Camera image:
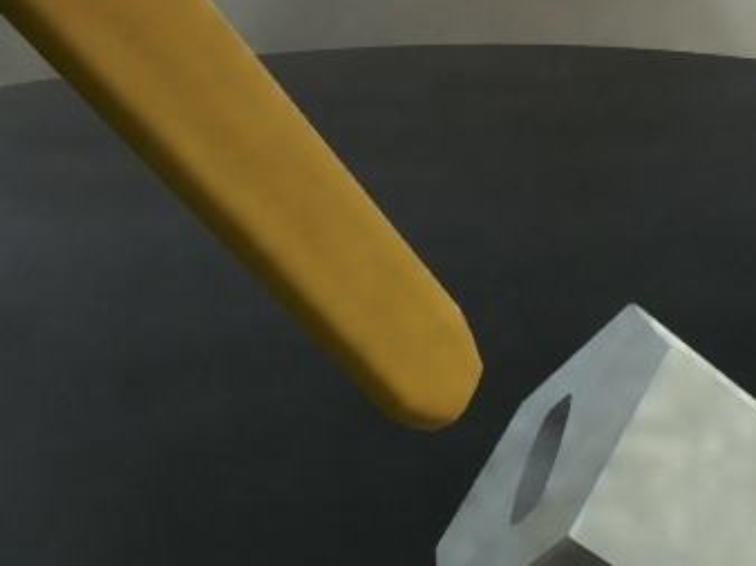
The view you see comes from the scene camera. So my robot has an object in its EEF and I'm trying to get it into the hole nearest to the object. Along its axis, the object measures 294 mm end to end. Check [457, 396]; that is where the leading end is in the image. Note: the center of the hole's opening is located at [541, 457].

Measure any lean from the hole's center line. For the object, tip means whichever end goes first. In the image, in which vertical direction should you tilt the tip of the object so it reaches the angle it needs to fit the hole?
Up

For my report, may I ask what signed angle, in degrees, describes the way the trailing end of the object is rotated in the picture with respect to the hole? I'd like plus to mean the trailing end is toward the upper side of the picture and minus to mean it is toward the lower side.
+12°

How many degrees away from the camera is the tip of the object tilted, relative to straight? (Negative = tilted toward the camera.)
10°
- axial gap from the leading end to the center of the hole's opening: 13 mm
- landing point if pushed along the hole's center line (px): [542, 455]
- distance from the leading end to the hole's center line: 0 mm
